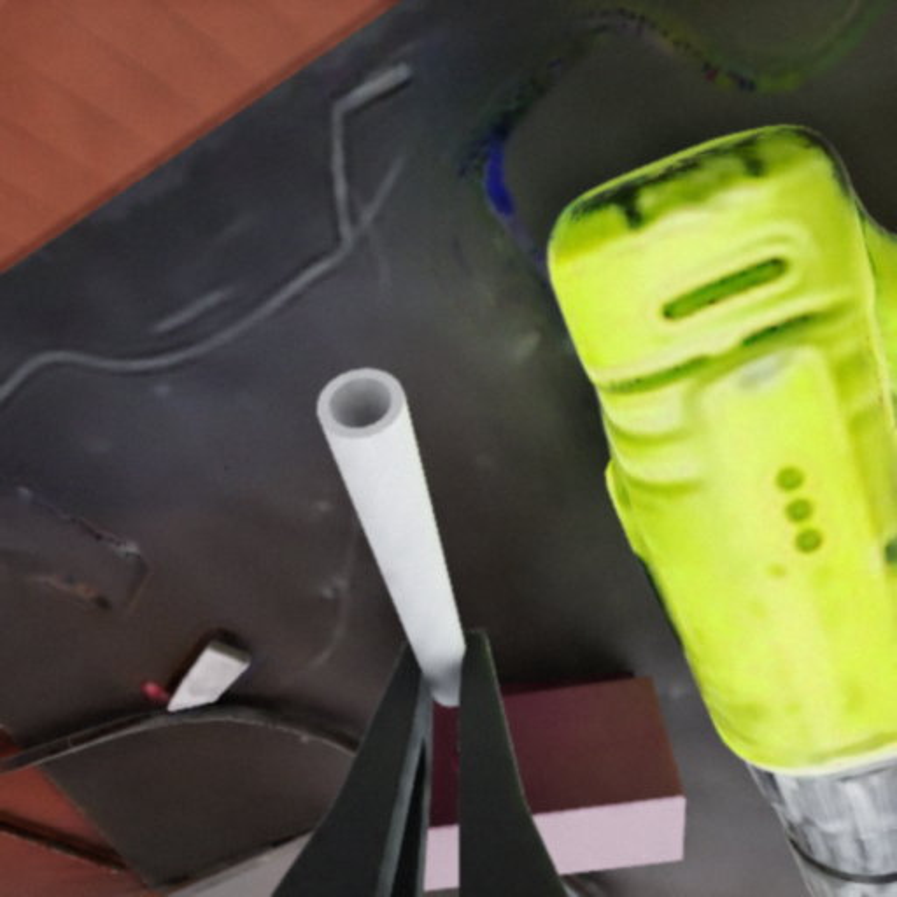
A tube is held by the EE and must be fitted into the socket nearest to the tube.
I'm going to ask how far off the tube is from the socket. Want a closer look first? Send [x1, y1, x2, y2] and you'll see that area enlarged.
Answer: [310, 570, 620, 880]
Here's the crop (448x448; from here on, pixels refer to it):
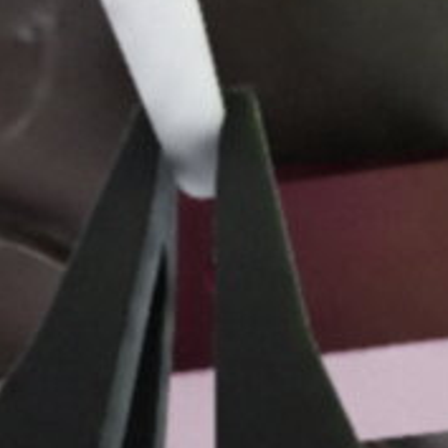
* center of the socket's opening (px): (237, 270)
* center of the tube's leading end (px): (204, 165)
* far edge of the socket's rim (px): (227, 240)
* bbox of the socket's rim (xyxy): [204, 238, 270, 303]
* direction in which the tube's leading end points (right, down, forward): [0.10, 0.57, 0.82]
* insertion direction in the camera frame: [0.18, 0.73, 0.65]
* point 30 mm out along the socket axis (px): (196, 151)
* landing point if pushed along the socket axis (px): (238, 266)
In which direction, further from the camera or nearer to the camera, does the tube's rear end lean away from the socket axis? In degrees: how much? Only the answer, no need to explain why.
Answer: 14° nearer
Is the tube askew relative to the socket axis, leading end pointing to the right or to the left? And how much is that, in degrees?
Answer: 0°
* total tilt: 14°
